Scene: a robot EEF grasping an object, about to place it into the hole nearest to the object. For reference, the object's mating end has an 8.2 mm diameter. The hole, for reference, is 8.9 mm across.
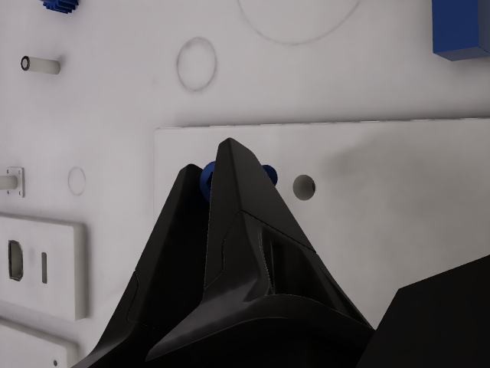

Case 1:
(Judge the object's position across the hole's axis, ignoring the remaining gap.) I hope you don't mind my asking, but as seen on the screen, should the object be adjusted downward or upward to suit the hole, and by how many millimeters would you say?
Downward, 4.5 mm
